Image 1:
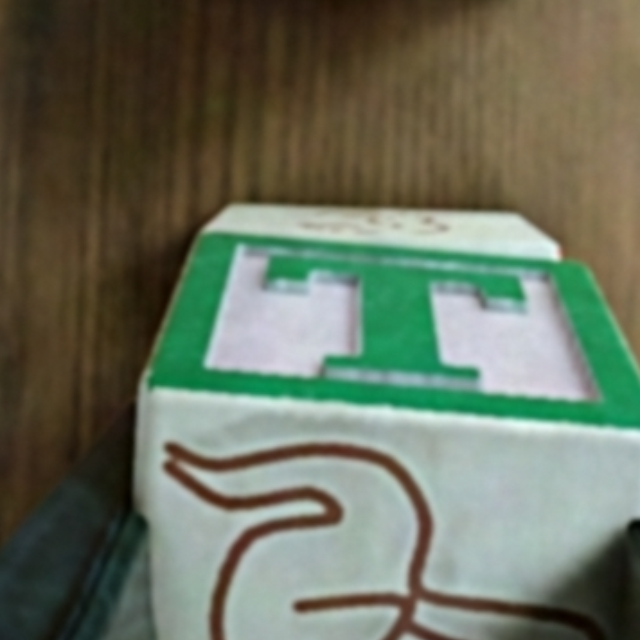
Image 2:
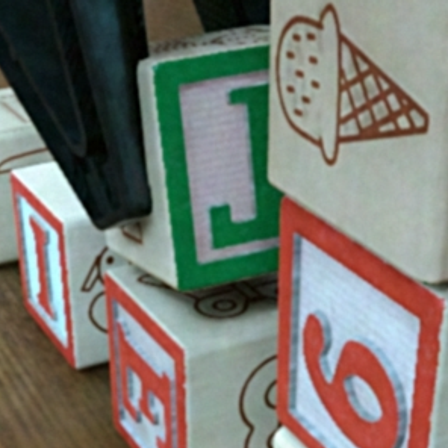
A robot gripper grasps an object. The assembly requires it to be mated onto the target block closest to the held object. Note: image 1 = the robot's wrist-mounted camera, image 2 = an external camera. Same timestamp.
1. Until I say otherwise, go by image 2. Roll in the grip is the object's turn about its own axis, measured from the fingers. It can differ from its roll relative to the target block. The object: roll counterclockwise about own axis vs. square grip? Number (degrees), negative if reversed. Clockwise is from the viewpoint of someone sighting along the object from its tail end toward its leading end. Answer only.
-6
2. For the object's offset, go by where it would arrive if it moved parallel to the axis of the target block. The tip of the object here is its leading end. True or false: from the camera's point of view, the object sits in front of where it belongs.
True
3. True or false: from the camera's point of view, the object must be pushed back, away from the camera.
True
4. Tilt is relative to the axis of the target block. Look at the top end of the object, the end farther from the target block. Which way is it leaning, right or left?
Left
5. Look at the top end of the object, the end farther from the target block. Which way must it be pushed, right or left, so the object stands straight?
Right
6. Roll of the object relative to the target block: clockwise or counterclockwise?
clockwise
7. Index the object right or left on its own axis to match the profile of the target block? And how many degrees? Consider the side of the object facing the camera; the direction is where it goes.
right, 3°
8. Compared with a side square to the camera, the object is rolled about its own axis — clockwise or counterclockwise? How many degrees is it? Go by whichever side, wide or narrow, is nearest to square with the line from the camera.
counterclockwise, 23°
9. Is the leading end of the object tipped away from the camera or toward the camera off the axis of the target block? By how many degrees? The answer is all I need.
toward, 10°
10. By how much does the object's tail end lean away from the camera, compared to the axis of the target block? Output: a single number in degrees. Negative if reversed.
+10
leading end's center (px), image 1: (375, 428)
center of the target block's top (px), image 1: (372, 422)
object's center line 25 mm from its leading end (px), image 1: (380, 610)
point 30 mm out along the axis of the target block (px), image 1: (379, 541)
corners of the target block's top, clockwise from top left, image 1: (192, 232), (565, 245), (556, 616), (179, 600)
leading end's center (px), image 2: (233, 252)
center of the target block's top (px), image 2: (231, 283)
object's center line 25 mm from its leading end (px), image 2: (215, 76)
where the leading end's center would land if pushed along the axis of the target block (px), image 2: (233, 285)
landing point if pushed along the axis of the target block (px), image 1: (374, 412)
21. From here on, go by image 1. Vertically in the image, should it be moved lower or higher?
Lower
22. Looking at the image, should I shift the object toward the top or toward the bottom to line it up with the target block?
Shift it toward the bottom of the image.
